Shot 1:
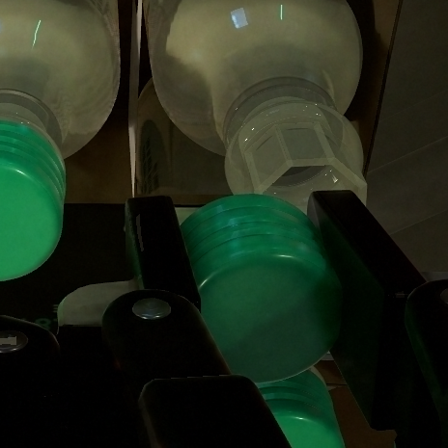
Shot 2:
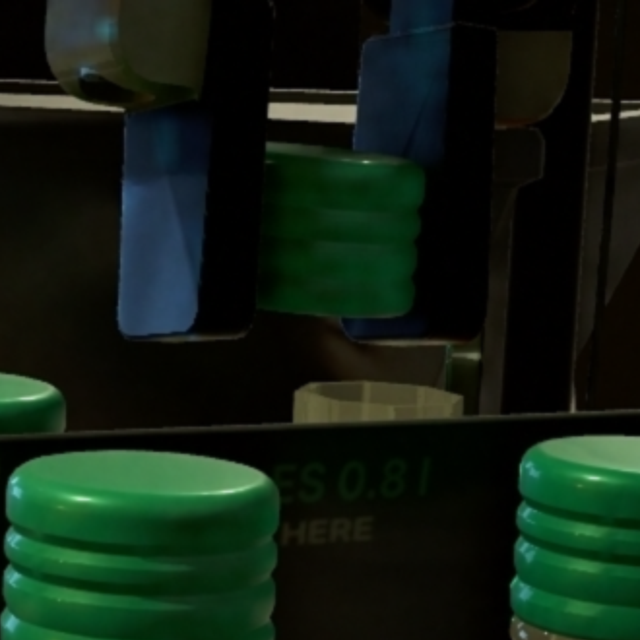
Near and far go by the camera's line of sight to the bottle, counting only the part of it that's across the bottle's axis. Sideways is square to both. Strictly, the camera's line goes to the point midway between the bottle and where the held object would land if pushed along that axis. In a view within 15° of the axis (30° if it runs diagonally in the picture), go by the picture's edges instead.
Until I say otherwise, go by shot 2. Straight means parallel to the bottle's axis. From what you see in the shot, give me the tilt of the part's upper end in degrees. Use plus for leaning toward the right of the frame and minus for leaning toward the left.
2.7°

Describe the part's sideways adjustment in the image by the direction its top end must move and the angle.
Left, 2.7°

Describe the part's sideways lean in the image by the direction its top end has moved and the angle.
Right, 2.7°

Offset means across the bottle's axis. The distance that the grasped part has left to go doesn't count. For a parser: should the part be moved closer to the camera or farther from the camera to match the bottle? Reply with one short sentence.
It should be moved farther from the camera.

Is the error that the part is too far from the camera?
No

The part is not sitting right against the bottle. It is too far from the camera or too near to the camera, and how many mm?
Too near to the camera, by 9 mm.

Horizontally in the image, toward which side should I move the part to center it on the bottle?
The right.
